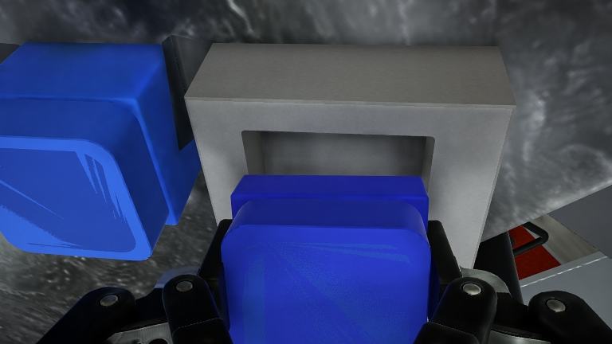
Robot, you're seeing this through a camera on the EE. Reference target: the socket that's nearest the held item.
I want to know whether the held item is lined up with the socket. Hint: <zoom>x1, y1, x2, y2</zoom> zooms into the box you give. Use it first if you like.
<zoom>170, 4, 510, 344</zoom>
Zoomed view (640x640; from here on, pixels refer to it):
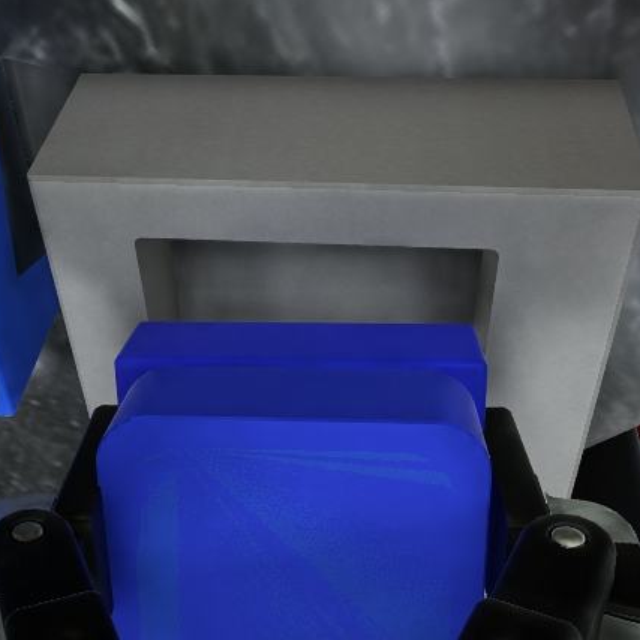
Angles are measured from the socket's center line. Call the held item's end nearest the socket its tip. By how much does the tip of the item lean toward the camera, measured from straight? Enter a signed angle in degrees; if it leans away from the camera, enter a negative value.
-23°
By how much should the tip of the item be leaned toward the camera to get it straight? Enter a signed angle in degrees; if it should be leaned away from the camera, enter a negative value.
23°
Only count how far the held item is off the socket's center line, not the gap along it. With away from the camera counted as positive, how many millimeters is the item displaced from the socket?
12.7 mm
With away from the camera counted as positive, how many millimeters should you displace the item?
-12.7 mm
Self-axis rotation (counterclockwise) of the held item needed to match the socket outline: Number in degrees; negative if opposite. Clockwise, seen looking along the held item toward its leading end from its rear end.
-1
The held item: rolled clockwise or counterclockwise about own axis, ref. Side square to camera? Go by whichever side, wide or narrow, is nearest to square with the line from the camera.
counterclockwise
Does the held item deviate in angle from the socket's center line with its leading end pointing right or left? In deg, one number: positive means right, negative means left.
0
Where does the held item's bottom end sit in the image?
[304, 473]
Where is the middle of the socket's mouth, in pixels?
[314, 372]
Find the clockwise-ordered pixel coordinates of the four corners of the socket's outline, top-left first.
[133, 237], [500, 249], [466, 484], [174, 465]
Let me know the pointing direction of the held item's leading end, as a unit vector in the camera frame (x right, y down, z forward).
[0.10, -0.33, 0.94]
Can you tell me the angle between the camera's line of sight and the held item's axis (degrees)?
29°
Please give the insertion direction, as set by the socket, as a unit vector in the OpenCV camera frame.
[0.13, -0.67, 0.73]
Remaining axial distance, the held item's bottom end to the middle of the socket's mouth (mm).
15.5 mm
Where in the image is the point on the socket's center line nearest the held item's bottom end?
[308, 431]
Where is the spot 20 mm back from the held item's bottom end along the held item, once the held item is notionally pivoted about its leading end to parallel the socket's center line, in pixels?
[294, 560]
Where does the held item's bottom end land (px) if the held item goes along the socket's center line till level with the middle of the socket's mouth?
[311, 414]
